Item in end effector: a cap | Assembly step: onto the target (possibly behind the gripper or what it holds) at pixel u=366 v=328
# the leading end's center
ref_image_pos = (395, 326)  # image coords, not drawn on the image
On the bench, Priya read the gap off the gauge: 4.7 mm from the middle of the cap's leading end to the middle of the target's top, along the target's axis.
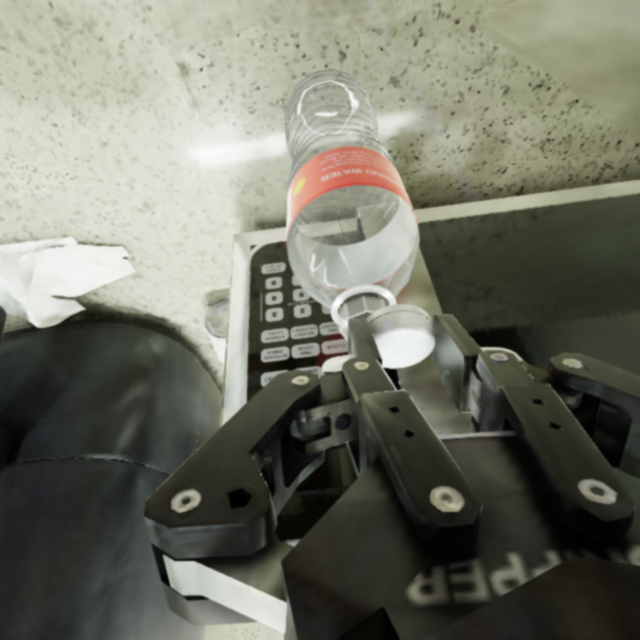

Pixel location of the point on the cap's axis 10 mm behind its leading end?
(400, 346)
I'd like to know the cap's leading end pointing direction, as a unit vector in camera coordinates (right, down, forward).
[-0.06, -0.77, 0.64]
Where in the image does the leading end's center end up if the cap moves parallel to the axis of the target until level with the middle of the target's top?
(393, 317)
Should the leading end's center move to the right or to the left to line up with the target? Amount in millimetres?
11.7 mm left
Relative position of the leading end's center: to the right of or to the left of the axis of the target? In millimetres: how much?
11.7 mm right
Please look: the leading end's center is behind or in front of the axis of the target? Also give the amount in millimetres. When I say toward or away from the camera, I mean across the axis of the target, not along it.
3.1 mm in front
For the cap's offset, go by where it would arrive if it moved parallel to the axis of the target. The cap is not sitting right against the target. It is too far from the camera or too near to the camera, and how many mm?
Too near to the camera, by 3.1 mm.
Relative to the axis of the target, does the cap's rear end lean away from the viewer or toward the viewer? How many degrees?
1° toward
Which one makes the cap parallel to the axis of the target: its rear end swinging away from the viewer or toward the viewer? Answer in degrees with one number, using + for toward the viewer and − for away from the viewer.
-1
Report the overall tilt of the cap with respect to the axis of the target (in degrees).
1
